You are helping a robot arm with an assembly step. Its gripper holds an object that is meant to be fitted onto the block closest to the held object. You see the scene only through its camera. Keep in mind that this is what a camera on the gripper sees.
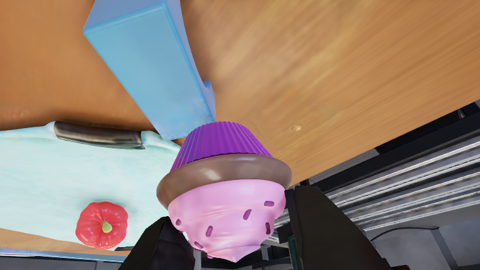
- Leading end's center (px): [218, 140]
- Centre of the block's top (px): [165, 93]
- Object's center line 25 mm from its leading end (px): [225, 192]
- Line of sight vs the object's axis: 57°
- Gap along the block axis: 17 mm
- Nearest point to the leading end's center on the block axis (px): [162, 122]
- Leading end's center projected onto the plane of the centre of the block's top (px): [216, 113]
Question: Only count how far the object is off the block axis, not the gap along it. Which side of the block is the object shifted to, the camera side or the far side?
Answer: The far side, 10 mm.
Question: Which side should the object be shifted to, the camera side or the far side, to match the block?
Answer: The camera side, 10 mm.
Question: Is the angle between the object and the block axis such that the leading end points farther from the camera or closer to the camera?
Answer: Closer
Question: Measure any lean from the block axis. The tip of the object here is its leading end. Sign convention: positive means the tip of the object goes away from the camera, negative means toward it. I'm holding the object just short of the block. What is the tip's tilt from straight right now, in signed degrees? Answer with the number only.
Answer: -6
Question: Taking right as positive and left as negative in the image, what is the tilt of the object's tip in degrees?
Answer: -4°
